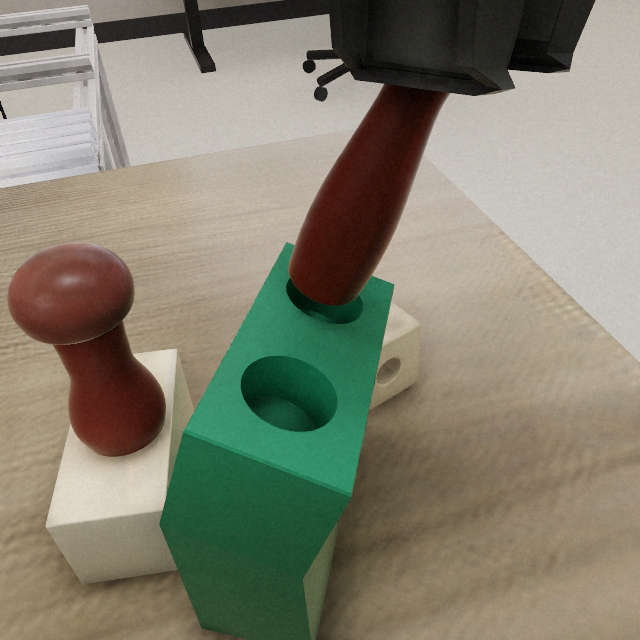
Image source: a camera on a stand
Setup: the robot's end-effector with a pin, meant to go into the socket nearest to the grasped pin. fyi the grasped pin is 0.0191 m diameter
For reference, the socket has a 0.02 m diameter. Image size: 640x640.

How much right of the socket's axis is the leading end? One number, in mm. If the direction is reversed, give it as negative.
-1.9
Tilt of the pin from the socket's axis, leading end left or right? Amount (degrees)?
left, 4°
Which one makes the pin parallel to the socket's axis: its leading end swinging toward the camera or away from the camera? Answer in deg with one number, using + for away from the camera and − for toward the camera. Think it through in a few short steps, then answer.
If it were straight, the pin would be seen about 57° from end-on
It's seen about 51° from end-on
Its rear end leans 57 - 51 = 6° toward the camera, so its leading end points away from the camera
=> -6
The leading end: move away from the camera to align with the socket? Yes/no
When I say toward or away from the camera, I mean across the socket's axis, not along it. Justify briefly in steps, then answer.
Leading end at (323,279), socket at (325,296)
Gap along the axis ≈ 6.7 mm
Pushed straight in, it lands at (315,300)
Its miss has a component of 7.8 px toward the camera
Scale that way ≈ 2.36 px/mm
Offset = 7.8 / 2.36 = 3.3 mm
=> yes
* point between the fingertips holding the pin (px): (452,84)
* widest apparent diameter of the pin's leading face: 76 px
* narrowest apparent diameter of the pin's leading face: 48 px
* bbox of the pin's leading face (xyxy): [287, 252, 358, 307]
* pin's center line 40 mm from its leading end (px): (394,132)
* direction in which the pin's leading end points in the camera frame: [-0.33, 0.65, 0.68]
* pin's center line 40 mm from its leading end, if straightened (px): (386,119)
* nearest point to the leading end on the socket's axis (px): (333,275)
